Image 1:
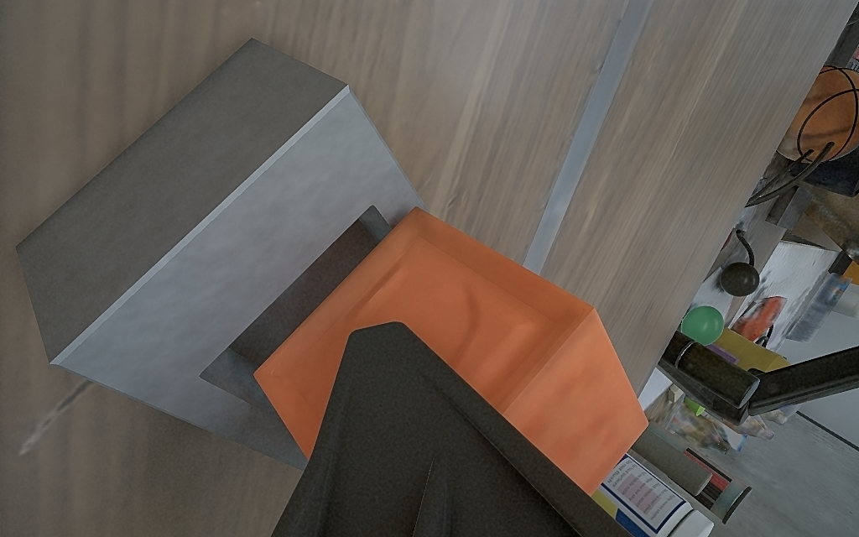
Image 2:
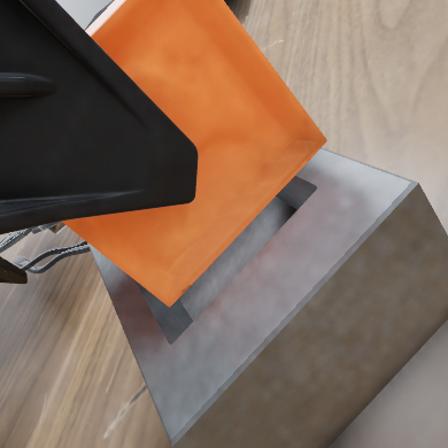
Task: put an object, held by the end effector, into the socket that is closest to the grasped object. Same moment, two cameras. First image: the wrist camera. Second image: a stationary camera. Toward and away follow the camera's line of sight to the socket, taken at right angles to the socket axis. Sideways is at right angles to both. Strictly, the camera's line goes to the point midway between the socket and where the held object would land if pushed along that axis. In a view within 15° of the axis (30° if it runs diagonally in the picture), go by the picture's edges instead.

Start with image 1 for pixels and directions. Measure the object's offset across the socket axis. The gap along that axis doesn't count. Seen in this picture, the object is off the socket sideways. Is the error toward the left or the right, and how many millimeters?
Toward the right, 8.0 mm
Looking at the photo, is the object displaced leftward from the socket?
No
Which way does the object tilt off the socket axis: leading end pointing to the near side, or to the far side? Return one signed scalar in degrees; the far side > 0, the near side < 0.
+6
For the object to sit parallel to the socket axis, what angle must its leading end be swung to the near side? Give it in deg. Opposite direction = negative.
+6
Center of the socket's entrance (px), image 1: [348, 338]
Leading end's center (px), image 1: [393, 341]
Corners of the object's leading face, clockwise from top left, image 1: [415, 204], [497, 317], [376, 453], [251, 373]
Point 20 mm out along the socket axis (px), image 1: [390, 383]
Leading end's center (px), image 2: [203, 190]
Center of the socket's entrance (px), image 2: [196, 219]
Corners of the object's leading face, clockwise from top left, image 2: [225, 114], [329, 140], [169, 309], [121, 223]
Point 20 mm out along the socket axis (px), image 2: [155, 182]
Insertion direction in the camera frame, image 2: [0.64, 0.61, 0.47]
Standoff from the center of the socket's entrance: 8.6 mm
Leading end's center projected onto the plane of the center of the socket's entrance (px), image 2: [219, 207]
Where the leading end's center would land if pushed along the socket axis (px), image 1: [376, 324]
